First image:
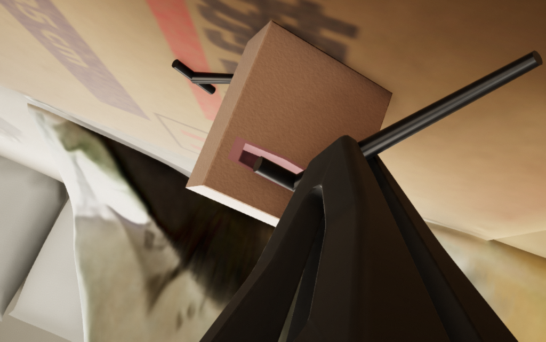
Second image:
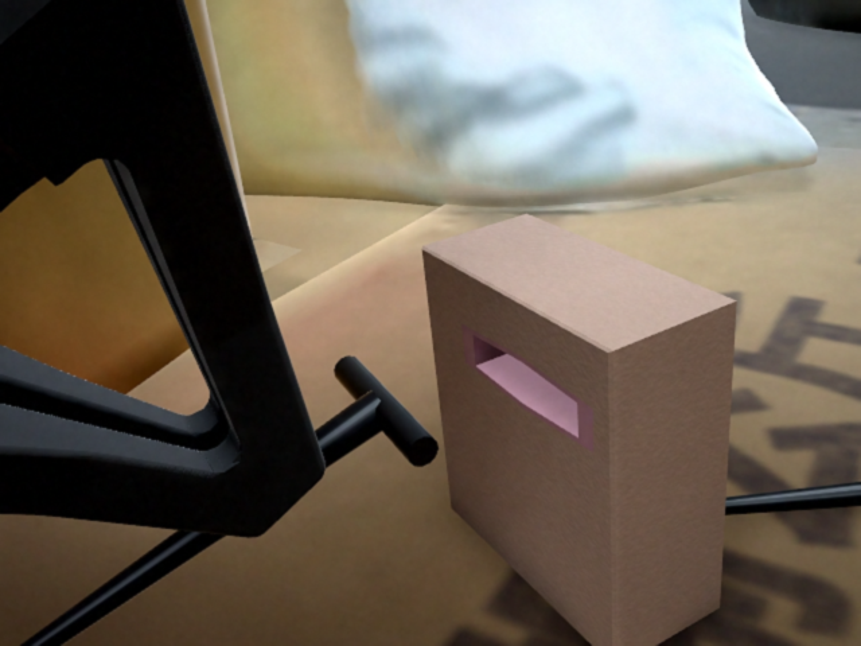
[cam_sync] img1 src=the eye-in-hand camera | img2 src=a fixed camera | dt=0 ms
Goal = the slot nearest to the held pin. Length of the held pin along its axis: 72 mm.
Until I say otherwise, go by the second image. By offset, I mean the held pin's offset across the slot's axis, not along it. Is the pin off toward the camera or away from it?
toward

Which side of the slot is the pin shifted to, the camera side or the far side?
The camera side, 7.9 mm.

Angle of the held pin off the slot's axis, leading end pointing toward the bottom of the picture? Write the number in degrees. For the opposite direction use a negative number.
-14

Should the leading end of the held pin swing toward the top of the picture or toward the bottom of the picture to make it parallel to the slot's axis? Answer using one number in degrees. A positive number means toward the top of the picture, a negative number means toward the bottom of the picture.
-14

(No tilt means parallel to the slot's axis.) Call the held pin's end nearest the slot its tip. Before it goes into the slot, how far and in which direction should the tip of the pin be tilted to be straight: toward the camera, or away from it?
14° away from the camera

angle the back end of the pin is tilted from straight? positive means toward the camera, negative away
-14°
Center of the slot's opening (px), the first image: (280, 170)
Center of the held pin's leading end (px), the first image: (294, 187)
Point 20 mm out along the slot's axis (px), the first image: (306, 166)
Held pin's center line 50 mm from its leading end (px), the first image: (432, 113)
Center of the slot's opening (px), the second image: (521, 382)
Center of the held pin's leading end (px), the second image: (395, 397)
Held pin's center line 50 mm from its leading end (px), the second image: (103, 601)
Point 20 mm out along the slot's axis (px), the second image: (420, 423)
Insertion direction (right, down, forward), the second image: [0.86, -0.30, 0.41]
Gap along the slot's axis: 25.4 mm
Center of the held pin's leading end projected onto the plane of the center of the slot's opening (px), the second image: (531, 345)
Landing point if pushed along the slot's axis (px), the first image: (262, 189)

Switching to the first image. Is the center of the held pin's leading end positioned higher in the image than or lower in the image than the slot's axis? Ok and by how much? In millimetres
Lower, 5.8 mm

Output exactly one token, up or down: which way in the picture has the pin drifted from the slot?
down

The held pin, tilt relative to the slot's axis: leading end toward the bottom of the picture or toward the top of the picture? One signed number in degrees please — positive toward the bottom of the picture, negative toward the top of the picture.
+15

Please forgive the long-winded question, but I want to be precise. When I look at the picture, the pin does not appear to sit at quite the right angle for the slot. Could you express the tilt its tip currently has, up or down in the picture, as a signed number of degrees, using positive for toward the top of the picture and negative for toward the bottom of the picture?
-15°
